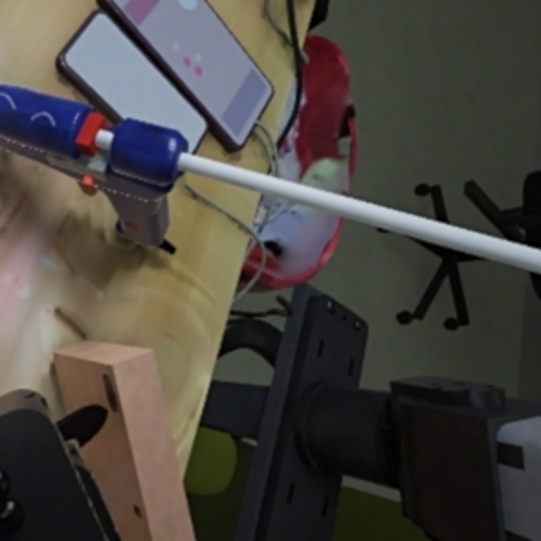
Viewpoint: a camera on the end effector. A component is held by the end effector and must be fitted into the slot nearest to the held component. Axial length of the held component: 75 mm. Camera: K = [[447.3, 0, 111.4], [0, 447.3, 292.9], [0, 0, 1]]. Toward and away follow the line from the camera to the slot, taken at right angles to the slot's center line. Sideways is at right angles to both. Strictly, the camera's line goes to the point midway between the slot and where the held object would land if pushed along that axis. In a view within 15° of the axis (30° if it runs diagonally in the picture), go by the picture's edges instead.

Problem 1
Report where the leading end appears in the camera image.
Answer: (105, 409)
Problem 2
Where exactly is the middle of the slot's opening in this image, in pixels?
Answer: (110, 393)
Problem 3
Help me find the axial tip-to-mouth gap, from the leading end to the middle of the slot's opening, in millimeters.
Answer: 4.7 mm
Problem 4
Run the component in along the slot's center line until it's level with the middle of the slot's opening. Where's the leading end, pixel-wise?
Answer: (113, 406)
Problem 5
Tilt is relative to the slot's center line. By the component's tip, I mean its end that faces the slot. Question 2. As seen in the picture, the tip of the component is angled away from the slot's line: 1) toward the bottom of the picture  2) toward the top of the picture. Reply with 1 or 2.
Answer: 2
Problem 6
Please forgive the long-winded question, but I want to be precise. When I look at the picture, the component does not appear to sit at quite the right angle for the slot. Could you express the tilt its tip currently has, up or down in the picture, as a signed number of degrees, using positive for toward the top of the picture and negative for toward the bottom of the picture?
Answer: +9°
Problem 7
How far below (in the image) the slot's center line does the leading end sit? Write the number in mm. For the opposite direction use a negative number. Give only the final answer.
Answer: 5.9
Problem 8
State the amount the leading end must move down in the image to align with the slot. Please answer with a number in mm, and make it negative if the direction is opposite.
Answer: -5.9
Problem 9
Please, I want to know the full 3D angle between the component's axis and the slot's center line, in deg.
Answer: 9°
